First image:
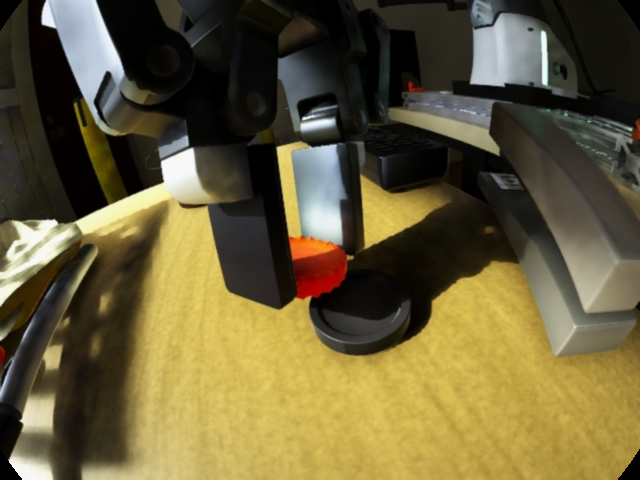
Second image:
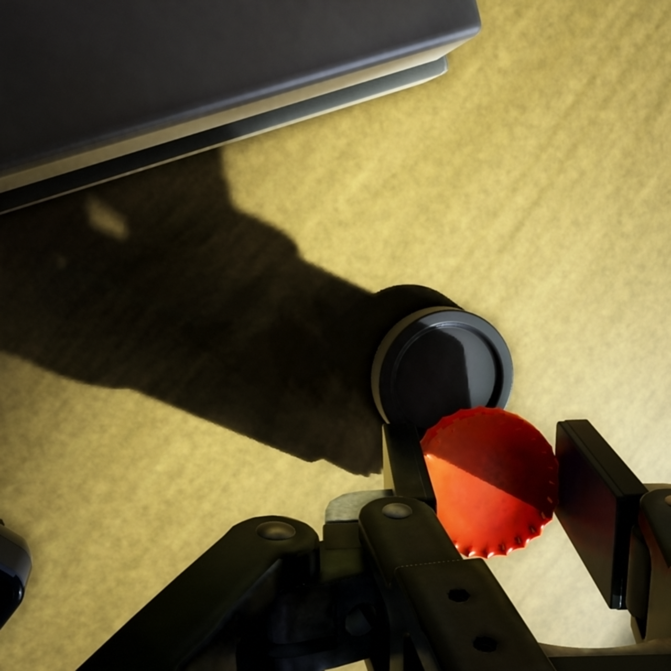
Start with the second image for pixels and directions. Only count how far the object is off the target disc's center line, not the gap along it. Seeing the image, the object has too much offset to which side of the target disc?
The right
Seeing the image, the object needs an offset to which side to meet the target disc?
The left
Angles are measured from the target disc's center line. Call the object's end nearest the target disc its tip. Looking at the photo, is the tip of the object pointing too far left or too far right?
It's pointing too far right.
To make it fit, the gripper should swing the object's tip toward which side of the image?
Left
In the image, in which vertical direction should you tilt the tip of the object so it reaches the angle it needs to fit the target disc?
Up
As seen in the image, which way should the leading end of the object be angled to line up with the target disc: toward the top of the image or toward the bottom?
top
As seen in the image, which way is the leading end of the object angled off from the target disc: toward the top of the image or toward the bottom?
bottom
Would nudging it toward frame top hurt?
No
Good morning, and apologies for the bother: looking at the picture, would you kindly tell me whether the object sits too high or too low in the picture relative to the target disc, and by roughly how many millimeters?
Too low, by 19.7 mm
